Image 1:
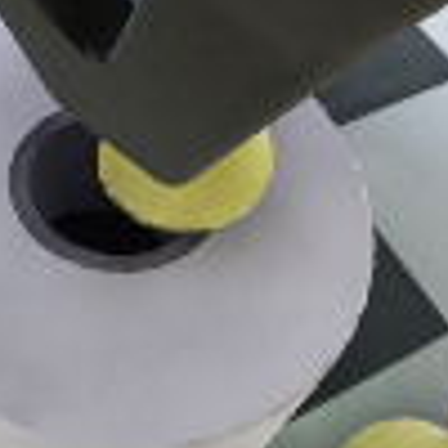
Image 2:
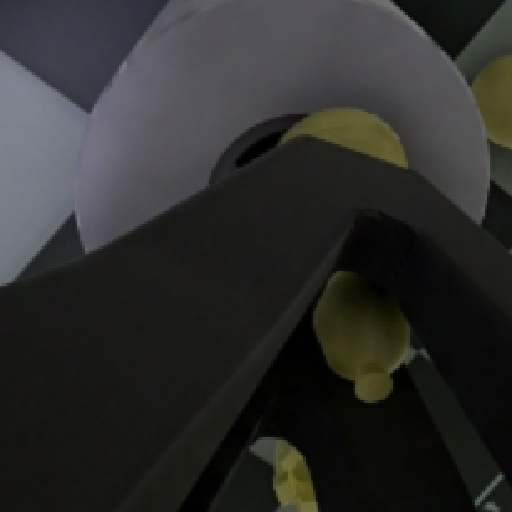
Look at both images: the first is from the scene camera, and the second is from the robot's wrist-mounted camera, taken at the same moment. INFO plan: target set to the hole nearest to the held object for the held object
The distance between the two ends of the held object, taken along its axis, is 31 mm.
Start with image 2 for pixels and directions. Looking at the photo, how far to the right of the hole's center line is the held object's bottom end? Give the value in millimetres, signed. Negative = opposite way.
5.9
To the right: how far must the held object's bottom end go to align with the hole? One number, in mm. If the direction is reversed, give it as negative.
-5.9
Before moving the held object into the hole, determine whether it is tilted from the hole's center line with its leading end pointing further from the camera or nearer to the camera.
nearer
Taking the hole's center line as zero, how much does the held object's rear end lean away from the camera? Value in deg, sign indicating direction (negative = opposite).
4.8
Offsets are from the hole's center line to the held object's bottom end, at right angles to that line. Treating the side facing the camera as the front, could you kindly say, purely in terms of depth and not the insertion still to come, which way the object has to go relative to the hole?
Toward the back
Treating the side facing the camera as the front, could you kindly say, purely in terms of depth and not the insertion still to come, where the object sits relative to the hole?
In front of it
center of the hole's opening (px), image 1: (117, 180)
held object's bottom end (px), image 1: (183, 163)
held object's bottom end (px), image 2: (336, 167)
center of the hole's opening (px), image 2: (292, 192)
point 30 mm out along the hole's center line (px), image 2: (312, 372)
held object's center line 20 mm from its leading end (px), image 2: (348, 280)
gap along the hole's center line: 1.5 mm
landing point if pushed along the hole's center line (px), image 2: (335, 162)
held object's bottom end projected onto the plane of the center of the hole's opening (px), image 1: (180, 171)
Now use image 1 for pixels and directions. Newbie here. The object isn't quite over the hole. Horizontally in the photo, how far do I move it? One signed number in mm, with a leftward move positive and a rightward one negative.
+5.8 mm
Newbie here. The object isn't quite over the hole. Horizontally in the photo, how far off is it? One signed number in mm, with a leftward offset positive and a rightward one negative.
-5.8 mm
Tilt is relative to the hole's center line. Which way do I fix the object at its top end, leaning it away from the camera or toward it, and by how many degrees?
Away from the camera, 5.0°
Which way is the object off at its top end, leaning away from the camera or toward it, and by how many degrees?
Toward the camera, 5.0°
